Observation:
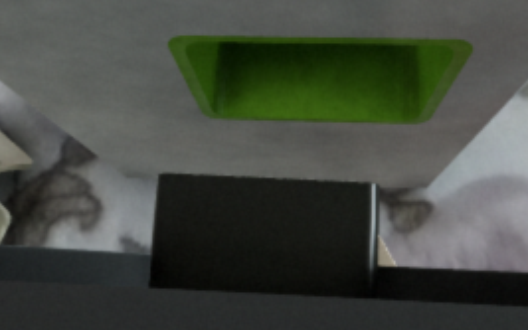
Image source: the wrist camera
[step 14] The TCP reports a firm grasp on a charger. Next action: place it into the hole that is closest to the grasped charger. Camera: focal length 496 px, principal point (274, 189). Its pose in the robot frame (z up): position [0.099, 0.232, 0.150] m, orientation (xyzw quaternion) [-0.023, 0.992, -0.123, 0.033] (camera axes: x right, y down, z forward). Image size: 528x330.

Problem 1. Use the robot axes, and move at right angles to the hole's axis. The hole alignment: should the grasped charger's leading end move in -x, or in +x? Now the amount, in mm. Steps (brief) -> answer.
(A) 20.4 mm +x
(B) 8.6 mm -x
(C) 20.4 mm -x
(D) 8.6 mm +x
Move right ≈ 7.9 mm, along [-1.00, 0.00, -0.04]
Move away from the camera ≈ -16.5 mm, along [0.04, 0.00, -1.00]
x: 7.9 × -1.0 + -16.5 × 0.04 = -8.6 mm
=> B

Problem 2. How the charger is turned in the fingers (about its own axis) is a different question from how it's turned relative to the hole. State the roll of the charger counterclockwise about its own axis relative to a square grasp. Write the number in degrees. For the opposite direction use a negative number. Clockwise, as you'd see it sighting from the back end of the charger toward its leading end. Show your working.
Across its leading end, its midline runs from (170, 182) to (368, 192)
Square in the fingers, that would run from (169, 182) to (368, 192)
So it's rolled about 2° counterclockwise
=> 2

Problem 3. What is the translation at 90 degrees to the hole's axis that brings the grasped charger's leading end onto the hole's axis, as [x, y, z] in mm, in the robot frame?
[-8.6, 0.0, 16.1]

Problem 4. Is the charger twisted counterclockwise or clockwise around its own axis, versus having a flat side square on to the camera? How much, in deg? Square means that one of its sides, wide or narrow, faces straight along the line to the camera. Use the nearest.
counterclockwise, 1 degree

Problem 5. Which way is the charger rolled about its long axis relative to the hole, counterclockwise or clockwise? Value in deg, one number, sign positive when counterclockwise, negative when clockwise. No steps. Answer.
-3

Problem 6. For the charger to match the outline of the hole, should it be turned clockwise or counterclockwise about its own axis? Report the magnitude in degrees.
counterclockwise, 3 degrees

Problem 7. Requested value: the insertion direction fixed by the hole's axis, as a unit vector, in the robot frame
[0.00, -1.00, 0.00]

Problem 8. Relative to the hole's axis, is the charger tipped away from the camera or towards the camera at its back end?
away

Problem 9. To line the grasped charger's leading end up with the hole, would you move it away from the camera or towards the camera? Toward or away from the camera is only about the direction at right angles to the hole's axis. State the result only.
towards
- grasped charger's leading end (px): (269, 187)
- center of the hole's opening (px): (315, 87)
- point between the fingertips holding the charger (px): (263, 290)
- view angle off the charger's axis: 82 degrees
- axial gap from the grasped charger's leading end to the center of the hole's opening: 14.9 mm
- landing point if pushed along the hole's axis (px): (273, 119)
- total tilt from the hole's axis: 6 degrees
